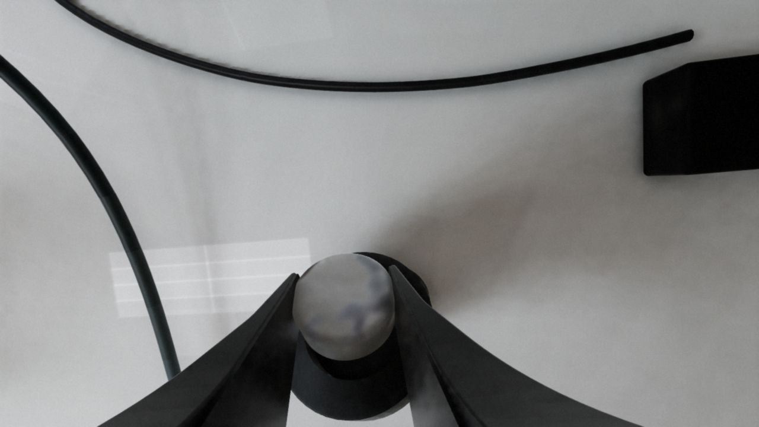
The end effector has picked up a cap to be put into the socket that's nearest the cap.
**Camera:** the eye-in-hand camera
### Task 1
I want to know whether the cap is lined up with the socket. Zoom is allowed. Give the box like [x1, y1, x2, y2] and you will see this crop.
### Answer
[240, 210, 450, 420]
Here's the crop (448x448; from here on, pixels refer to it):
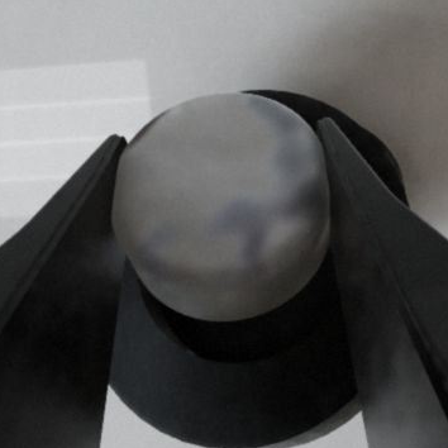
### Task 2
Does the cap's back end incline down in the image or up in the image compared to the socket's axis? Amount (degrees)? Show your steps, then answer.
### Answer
Leading end at (231, 218)
10 mm back along its center line: (225, 192)
If it were straight, that would be at (218, 203)
The difference has a component of 10.4 px up in the image
At about 5.09 px/mm, that's 10.4 / 5.09 = 2.0 mm
Its back end leans asin(2.0 / 10) = 12° that way, so its leading end points down in the image
Final answer: 12 degrees up
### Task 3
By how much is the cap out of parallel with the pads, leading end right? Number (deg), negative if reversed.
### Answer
3
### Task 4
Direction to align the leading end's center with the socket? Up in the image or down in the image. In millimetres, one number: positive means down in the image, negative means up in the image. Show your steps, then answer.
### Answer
Leading end at (231, 218), socket at (241, 240)
Gap along the axis ≈ 8.8 mm
Pushed straight in, it lands at (242, 231)
Its miss has a component of 10.0 px up in the image
Scale that way ≈ 4.73 px/mm
Offset = 10.0 / 4.73 = 2.1 mm
Final answer: 2.1
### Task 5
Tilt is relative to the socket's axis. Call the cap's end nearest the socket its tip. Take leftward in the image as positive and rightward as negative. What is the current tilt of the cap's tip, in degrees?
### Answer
7°
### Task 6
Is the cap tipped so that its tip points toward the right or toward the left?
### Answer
Its tip points toward the left.
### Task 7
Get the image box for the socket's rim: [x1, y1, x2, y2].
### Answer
[136, 139, 351, 363]
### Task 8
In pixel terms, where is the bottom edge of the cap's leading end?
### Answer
(221, 325)
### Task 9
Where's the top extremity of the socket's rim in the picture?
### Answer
(246, 138)
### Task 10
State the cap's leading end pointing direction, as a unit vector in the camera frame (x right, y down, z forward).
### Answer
[0.05, 0.73, 0.68]
